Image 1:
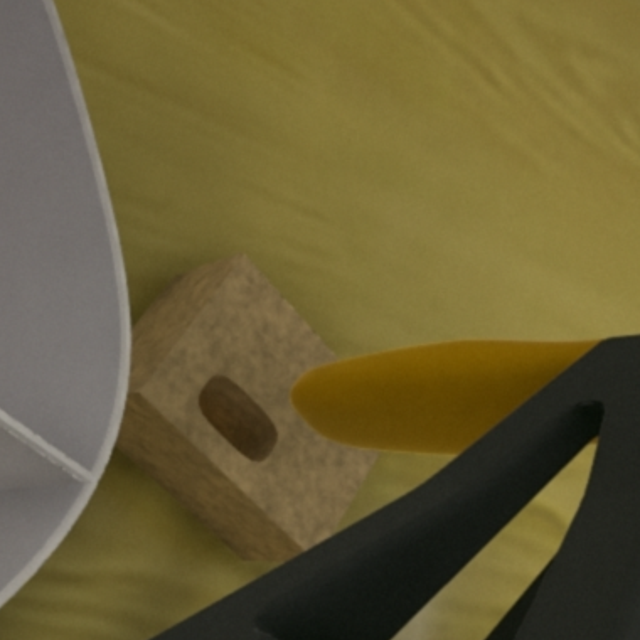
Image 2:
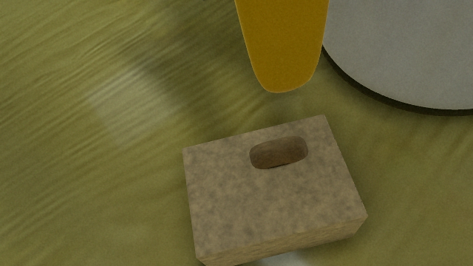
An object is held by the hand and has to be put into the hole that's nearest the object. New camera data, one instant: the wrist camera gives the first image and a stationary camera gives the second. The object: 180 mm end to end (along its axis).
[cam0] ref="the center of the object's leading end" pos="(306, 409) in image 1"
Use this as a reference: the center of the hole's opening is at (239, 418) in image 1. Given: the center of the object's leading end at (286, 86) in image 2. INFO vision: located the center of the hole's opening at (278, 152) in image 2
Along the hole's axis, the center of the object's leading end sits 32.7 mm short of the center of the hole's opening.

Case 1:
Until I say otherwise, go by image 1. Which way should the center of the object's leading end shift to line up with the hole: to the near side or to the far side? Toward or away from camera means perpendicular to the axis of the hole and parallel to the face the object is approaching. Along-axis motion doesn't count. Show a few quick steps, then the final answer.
Image 1: leading end at (306, 409), hole at (239, 418)
Image 2: leading end at (286, 86), hole at (278, 152)
Let g be the gap along the axis, d the offset away from image 1's camera, and s the offset downward in image 1
s ≈ 0.0 mm
In image 1 it looks 13.2 mm out along the axis: 0.57 g + 0.82 d = 13.2
In image 2 it looks 20.1 mm out along the axis: 0.46 g - 0.79 d + 0.41 s = 20.1
Solving: g = 32.5 mm, d = -6.5 mm
So: Far side
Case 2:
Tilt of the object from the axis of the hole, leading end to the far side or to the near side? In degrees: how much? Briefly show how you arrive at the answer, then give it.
If it were straight, the object would be seen about 38° from end-on
It's seen about 37° from end-on
Its rear end leans 38 - 37 = 1° to the near side, so its leading end points to the far side
So: Far side, 1°
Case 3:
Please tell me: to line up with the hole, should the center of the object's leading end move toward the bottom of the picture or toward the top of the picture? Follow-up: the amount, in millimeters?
0.0 mm
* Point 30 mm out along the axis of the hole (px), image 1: (323, 406)
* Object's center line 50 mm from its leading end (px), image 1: (496, 398)
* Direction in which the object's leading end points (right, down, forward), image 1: [-0.67, 0.03, 0.74]
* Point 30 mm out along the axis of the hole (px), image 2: (277, 107)
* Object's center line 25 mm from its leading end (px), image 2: (283, 18)
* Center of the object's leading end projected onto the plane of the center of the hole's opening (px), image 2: (285, 139)
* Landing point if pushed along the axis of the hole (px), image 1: (214, 422)
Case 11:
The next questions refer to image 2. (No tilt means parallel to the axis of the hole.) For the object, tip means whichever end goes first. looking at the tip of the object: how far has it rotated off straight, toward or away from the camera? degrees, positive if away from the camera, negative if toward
-2°
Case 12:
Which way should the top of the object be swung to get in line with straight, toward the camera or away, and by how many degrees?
Toward the camera, 2°
